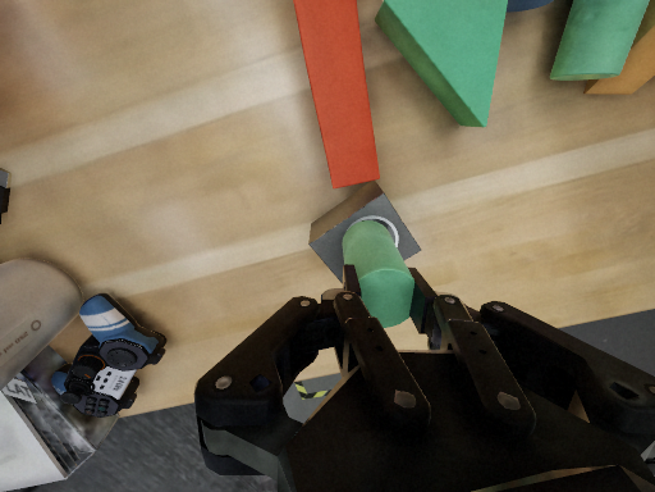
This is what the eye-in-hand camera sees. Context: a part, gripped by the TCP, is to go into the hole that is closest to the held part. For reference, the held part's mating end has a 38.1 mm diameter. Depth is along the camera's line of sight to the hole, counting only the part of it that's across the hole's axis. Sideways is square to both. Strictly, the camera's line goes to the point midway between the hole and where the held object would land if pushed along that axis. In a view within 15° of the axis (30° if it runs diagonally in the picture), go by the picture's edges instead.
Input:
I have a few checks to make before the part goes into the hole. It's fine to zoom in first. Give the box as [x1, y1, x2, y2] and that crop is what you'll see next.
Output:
[320, 210, 450, 340]
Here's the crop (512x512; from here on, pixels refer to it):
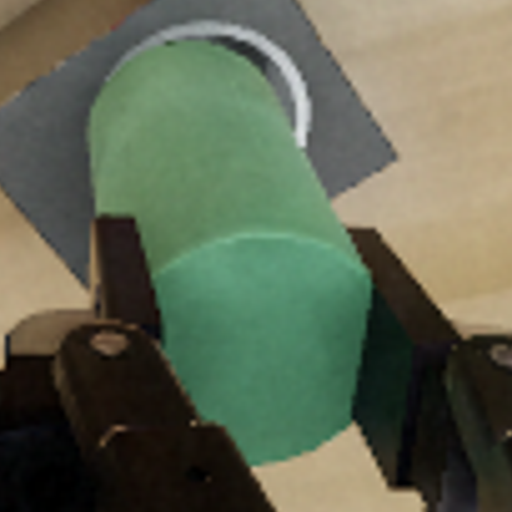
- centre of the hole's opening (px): (200, 125)
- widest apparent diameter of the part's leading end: 193 px
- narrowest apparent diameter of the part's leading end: 173 px
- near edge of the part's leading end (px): (154, 44)
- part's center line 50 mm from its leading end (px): (222, 263)
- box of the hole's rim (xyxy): [104, 33, 297, 210]
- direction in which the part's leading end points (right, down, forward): [0.00, -0.43, 0.90]
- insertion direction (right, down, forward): [-0.01, -0.43, 0.90]
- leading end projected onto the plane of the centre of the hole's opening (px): (181, 122)
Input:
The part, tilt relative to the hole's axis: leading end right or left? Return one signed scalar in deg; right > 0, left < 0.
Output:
0
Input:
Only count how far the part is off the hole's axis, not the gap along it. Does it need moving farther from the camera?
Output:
Yes.
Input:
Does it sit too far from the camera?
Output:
No.
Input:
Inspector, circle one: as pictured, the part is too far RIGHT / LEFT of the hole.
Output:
Left
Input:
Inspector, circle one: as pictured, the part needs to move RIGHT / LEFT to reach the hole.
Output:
Right
